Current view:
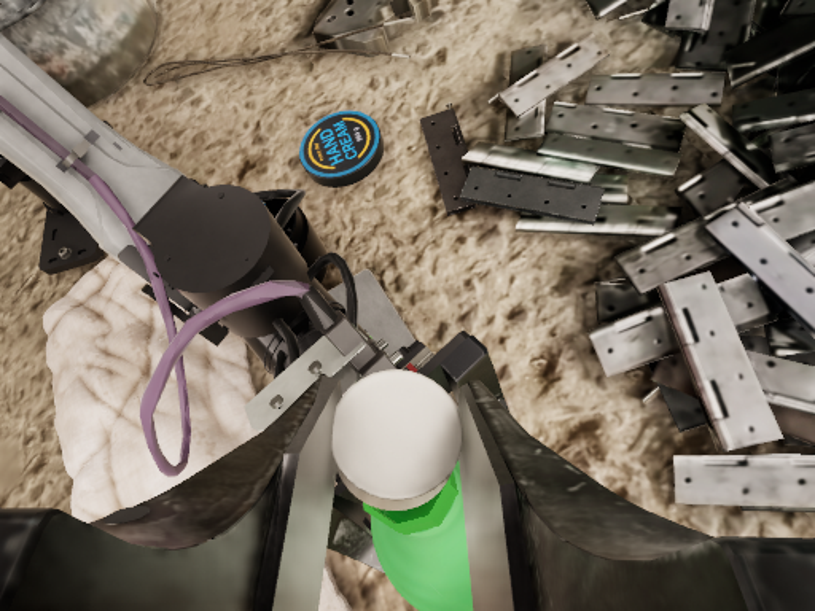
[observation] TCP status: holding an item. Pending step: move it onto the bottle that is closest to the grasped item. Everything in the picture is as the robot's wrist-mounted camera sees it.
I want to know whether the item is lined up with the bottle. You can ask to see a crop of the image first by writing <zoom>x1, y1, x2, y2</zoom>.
<zoom>290, 330, 550, 590</zoom>
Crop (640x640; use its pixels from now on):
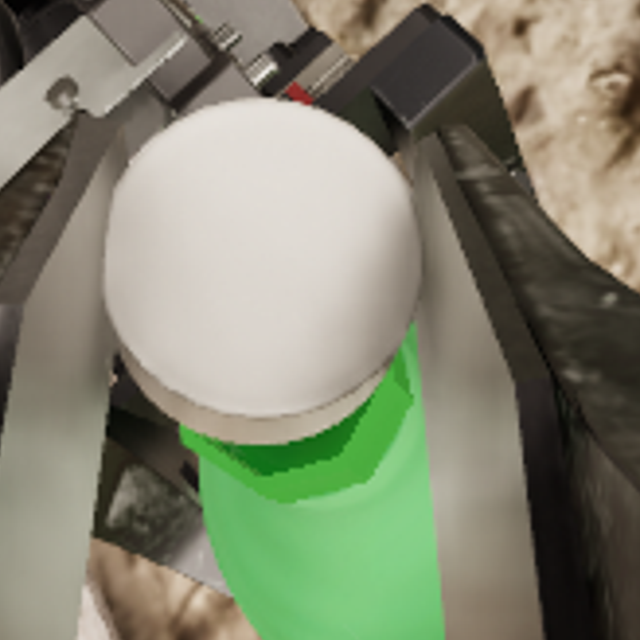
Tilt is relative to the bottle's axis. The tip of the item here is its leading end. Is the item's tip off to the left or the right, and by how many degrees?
The left, 16°
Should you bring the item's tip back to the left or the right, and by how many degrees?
The right, 16°
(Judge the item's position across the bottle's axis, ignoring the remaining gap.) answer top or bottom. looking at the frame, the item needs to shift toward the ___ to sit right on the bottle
bottom
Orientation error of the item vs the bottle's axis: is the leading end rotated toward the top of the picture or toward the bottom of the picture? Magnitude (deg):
Down, 2 degrees
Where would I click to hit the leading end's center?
(258, 290)
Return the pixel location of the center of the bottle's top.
(278, 366)
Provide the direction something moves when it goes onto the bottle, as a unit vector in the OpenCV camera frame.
[0.23, 0.43, 0.87]
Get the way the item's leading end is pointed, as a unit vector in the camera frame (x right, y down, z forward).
[-0.04, 0.47, 0.88]
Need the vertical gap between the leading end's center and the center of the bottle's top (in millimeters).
8.1 mm
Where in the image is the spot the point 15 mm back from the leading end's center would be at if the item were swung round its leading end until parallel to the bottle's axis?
(217, 254)
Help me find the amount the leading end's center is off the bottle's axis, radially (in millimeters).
6.0 mm
